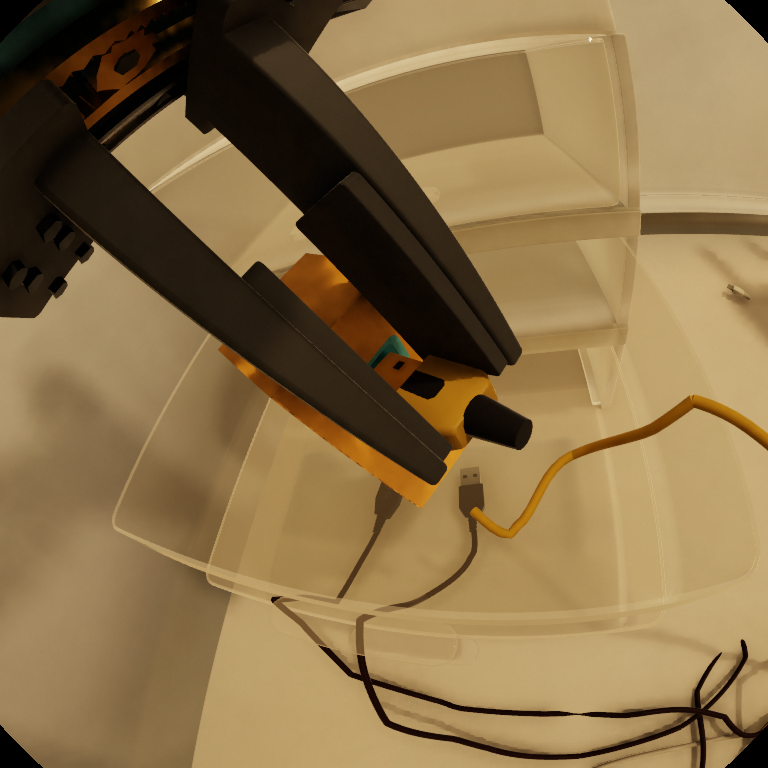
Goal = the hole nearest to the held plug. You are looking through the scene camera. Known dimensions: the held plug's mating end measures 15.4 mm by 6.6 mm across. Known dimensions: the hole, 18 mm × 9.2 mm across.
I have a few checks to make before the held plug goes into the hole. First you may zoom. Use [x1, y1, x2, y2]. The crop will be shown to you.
[320, 220, 610, 510]
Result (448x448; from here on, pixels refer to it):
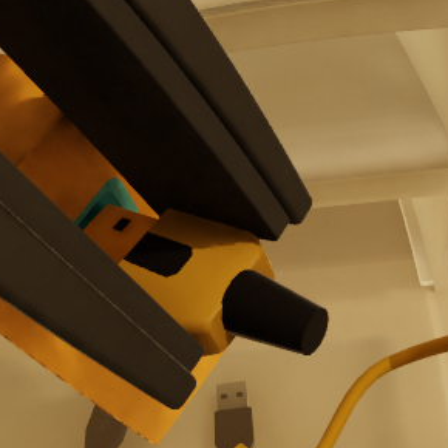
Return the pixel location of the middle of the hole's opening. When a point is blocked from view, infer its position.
(86, 246)
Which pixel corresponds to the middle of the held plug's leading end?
(89, 240)
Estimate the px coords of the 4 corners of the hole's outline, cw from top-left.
(109, 186), (131, 220), (65, 305), (36, 277)
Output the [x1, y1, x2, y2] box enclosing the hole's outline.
[36, 186, 131, 305]
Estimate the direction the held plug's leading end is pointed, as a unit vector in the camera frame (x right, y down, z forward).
[-0.60, -0.26, 0.75]
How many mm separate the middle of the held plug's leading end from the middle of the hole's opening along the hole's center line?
2.6 mm
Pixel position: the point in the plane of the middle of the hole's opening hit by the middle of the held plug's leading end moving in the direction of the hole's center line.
(78, 234)
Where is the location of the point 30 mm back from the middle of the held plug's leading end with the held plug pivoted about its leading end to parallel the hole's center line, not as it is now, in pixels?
(258, 326)
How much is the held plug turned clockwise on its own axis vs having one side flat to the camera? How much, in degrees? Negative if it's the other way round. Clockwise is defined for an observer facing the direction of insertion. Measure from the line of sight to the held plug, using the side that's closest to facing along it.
+26
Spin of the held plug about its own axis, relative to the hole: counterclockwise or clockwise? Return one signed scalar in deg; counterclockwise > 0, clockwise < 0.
-6
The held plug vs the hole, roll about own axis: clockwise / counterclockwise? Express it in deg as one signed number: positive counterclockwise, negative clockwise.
-6
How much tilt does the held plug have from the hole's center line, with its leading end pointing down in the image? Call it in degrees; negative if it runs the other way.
+3
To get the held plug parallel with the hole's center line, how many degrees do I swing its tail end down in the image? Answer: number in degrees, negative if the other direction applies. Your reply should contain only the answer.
+3
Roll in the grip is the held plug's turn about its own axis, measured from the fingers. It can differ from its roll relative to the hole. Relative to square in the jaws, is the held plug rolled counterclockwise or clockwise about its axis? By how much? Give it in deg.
clockwise, 6 degrees
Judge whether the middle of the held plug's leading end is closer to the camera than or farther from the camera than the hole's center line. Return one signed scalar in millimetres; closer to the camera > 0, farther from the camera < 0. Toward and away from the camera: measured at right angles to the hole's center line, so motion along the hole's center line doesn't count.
+3.2
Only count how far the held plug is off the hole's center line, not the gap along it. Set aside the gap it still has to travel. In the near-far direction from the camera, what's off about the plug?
It's too near the camera.
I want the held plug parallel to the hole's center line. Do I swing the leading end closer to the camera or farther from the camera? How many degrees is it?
closer, 9 degrees
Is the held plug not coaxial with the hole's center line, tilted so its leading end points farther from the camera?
yes
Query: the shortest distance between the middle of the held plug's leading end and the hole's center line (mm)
3.4 mm
